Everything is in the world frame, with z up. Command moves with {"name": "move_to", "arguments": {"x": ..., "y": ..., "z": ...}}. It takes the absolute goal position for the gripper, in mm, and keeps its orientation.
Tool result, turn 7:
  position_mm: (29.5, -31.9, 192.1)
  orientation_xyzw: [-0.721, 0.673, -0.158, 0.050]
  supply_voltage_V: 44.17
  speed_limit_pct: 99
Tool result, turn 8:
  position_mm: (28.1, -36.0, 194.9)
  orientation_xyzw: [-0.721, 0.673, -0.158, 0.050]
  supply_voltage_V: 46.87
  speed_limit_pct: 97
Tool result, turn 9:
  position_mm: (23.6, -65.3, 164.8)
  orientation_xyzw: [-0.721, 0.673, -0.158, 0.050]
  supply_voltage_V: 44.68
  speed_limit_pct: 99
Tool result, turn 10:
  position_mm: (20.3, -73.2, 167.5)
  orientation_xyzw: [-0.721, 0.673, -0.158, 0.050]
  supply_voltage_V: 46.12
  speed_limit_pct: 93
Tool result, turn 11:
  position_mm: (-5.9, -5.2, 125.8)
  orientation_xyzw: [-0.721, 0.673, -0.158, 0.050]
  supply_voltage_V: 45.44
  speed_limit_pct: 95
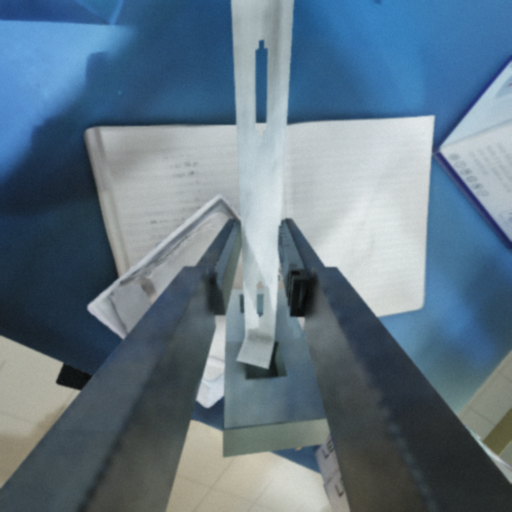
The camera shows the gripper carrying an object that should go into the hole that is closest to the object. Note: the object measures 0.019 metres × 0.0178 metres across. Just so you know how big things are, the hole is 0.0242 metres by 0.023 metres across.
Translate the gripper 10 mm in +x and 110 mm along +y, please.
{"name": "move_to", "arguments": {"x": 4.1, "y": 104.8, "z": 125.8}}
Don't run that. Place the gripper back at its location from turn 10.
{"name": "move_to", "arguments": {"x": 20.3, "y": -73.2, "z": 167.5}}
